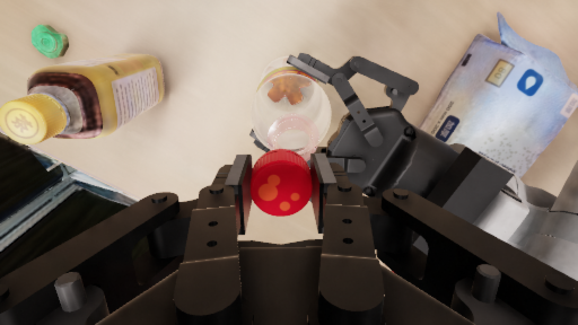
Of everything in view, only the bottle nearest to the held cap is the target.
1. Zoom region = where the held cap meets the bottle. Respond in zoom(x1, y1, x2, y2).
zoom(220, 90, 340, 210)
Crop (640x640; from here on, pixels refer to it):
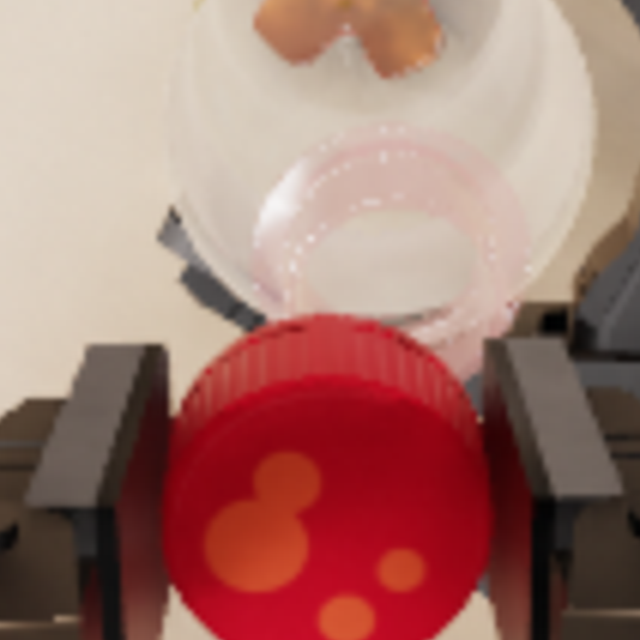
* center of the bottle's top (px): (395, 304)
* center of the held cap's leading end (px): (326, 460)
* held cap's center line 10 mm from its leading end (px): (328, 507)
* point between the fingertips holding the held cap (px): (328, 469)
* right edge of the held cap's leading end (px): (482, 446)
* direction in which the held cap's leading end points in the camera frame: [-0.04, -0.37, 0.93]
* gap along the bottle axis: 32.8 mm
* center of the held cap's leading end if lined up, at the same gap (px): (414, 425)
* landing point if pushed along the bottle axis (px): (321, 335)
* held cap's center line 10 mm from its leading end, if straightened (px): (328, 508)

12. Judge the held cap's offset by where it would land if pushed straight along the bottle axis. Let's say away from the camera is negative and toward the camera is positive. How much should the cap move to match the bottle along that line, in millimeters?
+2.8 mm
